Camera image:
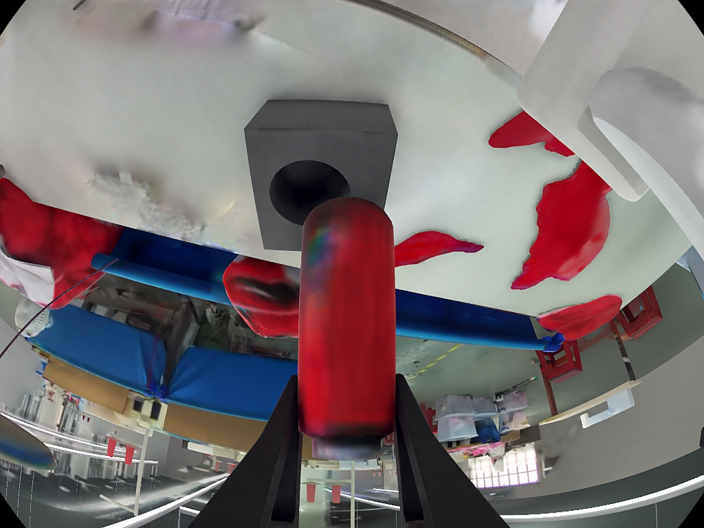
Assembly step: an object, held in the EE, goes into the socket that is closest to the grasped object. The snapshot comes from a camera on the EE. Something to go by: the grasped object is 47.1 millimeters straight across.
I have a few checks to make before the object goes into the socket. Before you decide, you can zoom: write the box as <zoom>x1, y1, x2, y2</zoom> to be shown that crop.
<zoom>100, 0, 530, 430</zoom>
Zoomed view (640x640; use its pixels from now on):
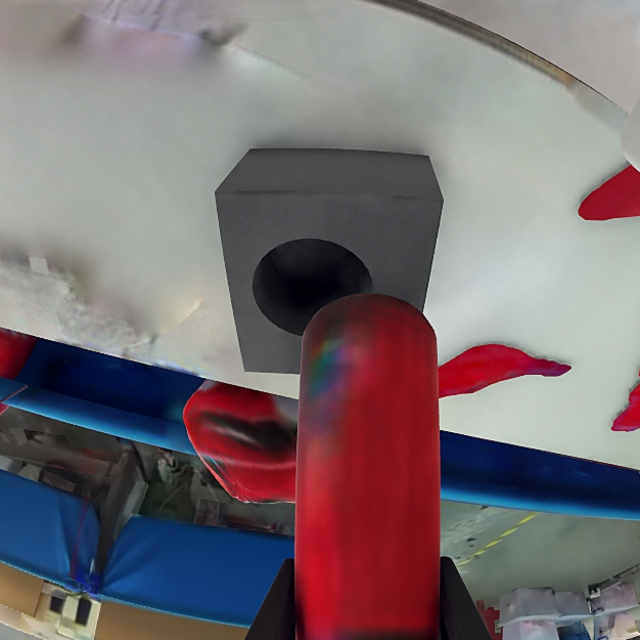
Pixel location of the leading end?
[369, 338]
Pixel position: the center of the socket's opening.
[312, 292]
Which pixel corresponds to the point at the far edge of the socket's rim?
[310, 337]
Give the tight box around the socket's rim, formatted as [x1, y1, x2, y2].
[252, 238, 374, 337]
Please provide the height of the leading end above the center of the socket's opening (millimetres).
24.2
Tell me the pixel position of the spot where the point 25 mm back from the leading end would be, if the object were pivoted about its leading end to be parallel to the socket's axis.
[368, 391]
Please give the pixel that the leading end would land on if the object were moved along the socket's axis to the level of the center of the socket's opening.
[370, 298]
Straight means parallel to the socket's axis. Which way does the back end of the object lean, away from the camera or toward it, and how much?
Away from the camera, 7 degrees.
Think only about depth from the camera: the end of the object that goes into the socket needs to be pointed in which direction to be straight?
Away from the camera
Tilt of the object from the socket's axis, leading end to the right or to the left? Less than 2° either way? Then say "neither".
neither
